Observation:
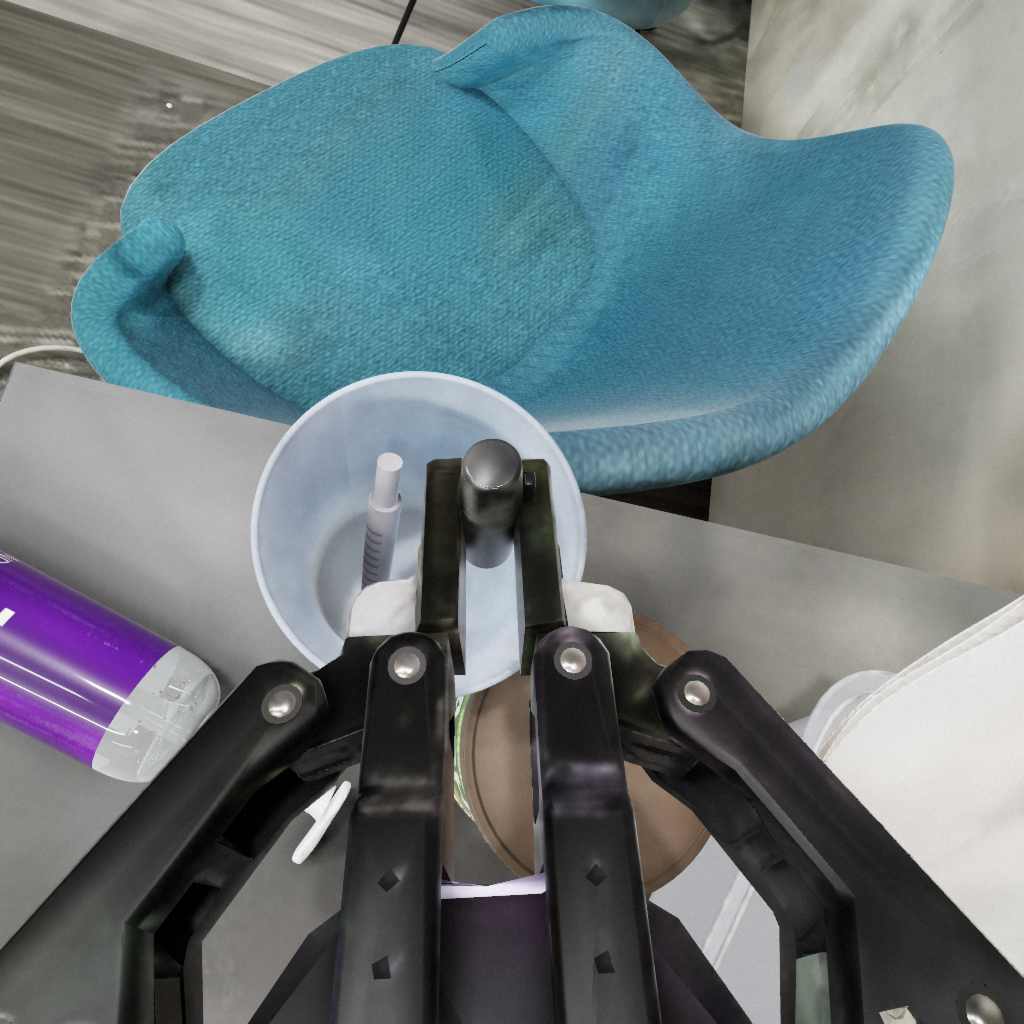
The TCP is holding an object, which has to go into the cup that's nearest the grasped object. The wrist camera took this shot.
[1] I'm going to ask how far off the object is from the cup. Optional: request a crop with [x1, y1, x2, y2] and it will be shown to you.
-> [90, 330, 710, 950]
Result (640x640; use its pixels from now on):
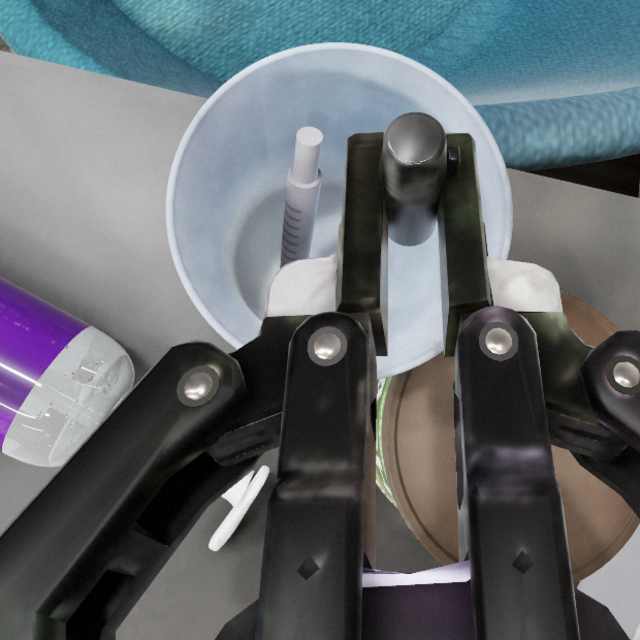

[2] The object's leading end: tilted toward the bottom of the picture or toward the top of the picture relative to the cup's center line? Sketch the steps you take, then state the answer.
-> Leading end at (409, 220)
30 mm back along its center line: (412, 177)
If it were straight, that would be at (442, 191)
The difference has a component of 12.9 px toward the top of the picture
At about 5.27 px/mm, that's 12.9 / 5.27 = 2.4 mm
Its back end leans asin(2.4 / 30) = 5° that way, so its leading end points toward the bottom of the picture
Answer: down

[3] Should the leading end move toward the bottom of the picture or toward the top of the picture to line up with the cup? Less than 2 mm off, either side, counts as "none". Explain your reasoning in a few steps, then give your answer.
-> Leading end at (409, 220), cup at (349, 203)
Gap along the axis ≈ 26.5 mm
Pushed straight in, it lands at (388, 237)
Its miss has a component of 32.6 px toward the bottom of the picture
Scale that way ≈ 3.78 px/mm
Offset = 32.6 / 3.78 = 8.6 mm
Answer: up

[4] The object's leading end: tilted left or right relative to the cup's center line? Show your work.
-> Leading end at (409, 220)
30 mm back along its center line: (412, 177)
If it were straight, that would be at (442, 191)
The difference has a component of 29.1 px left
At about 5.29 px/mm, that's 29.1 / 5.29 = 5.5 mm
Its back end leans asin(5.5 / 30) = 11° that way, so its leading end points right
Answer: right
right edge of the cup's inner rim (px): (507, 211)
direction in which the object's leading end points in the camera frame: [-0.05, 0.31, 0.95]
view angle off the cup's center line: 13°
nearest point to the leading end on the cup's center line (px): (363, 180)
